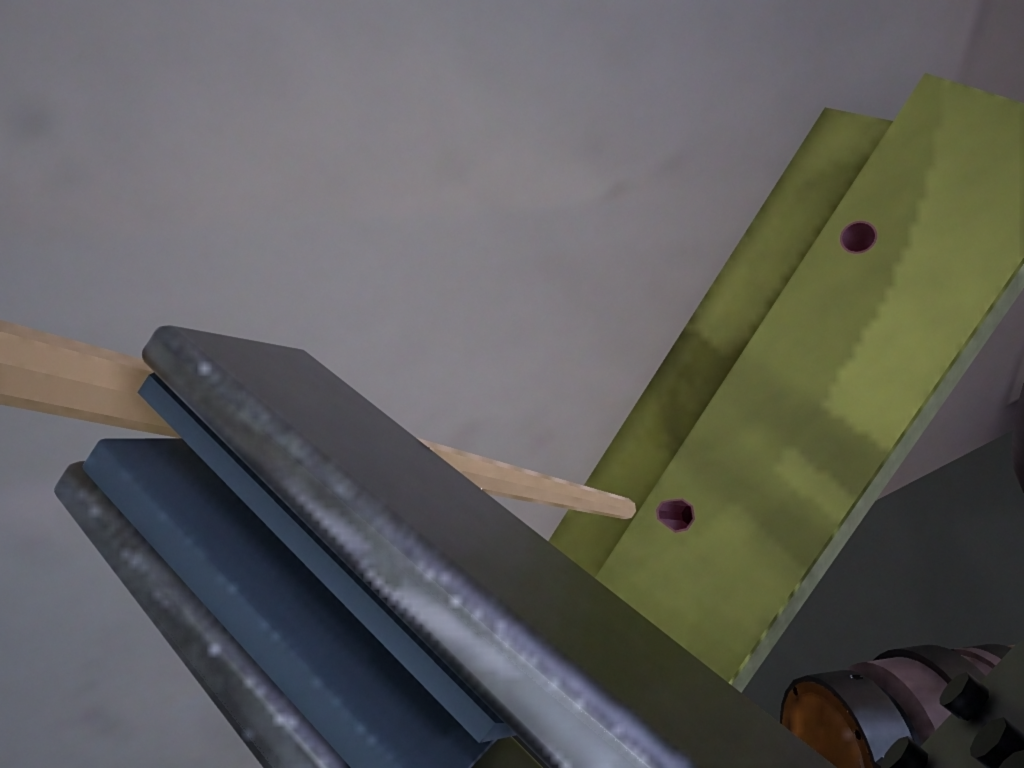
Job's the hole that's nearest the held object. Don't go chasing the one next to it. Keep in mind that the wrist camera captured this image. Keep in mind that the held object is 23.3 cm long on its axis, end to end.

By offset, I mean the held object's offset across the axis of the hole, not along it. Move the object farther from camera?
No
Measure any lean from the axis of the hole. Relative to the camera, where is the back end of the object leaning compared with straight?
Away from the camera
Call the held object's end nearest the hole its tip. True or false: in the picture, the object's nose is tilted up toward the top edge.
False
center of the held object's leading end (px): [624, 507]
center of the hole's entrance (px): [675, 513]
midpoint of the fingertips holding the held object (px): [195, 416]
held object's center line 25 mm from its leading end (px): [572, 494]
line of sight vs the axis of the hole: 18°
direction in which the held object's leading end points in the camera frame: [0.53, 0.23, 0.82]
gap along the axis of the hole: 20.4 mm
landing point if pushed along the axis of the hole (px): [655, 510]
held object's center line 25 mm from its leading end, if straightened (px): [577, 502]
